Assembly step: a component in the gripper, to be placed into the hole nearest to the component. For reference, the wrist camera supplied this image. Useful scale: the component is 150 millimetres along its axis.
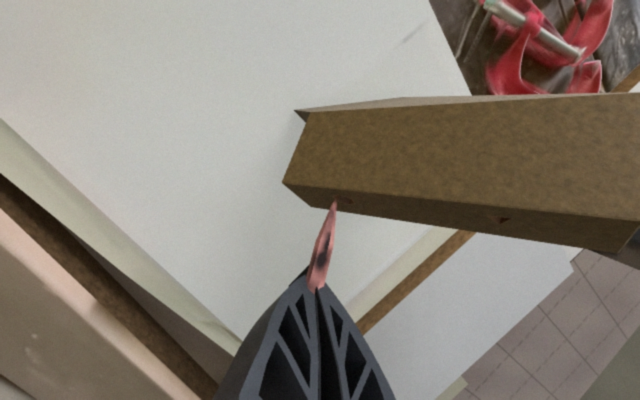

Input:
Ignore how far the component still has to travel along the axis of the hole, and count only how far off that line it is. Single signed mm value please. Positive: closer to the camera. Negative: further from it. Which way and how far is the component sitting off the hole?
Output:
4.2
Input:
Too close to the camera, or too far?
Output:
Too close.
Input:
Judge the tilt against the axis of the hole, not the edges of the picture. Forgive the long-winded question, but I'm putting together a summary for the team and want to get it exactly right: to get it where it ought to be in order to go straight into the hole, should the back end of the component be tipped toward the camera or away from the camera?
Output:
Away
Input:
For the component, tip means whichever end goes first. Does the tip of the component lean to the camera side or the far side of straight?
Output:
It leans to the far side, by 6°.
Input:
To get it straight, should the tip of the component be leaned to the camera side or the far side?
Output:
Lean it 6° to the camera side.
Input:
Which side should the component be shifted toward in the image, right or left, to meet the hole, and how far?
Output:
Right, 3.4 mm
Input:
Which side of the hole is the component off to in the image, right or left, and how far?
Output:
Left, 3.4 mm
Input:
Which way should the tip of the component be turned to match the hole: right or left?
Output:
Right
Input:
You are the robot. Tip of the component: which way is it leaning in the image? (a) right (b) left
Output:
b
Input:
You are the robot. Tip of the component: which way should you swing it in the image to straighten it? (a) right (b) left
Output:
a
